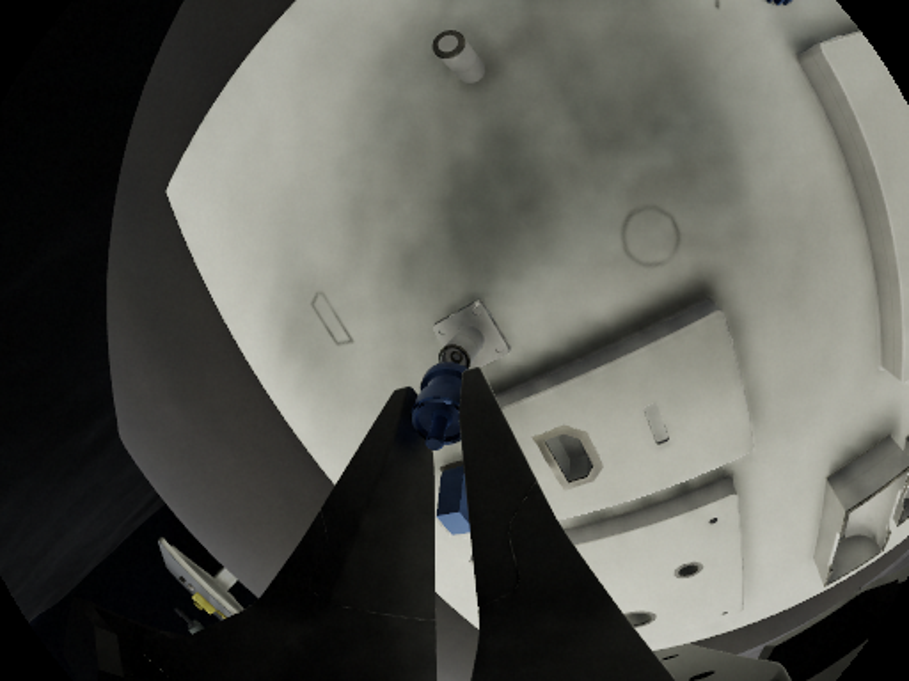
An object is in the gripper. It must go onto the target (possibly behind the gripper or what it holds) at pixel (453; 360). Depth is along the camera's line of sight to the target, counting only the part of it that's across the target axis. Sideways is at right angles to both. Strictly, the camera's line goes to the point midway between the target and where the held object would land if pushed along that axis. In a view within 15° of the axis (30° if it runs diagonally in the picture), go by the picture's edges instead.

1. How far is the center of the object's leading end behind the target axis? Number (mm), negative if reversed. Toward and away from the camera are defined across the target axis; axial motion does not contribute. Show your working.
Leading end at [450, 386], target at [453, 360]
Gap along the axis ≈ 2.6 mm
Pushed straight on, it lands at [453, 382]
Its miss has a component of 17.0 px away from the viewer
Scale that way ≈ 3.34 px/mm
Offset = 17.0 / 3.34 = 5.1 mm
Answer: 5.1
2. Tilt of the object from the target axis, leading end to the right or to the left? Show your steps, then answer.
Leading end at [450, 386]
20 mm back along its center line: [436, 437]
If it were straight, that would be at [419, 431]
The difference has a component of 16.9 px to the right
At about 4.89 px/mm, that's 16.9 / 4.89 = 3.5 mm
Its back end leans asin(3.5 / 20) = 10° that way, so its leading end points to the left
Answer: left
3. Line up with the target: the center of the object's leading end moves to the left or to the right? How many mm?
left, 3.2 mm
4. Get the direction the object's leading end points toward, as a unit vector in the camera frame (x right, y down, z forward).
[0.14, -0.41, 0.90]
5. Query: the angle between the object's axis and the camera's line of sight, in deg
33 degrees
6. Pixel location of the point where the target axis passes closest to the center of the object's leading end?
[450, 365]
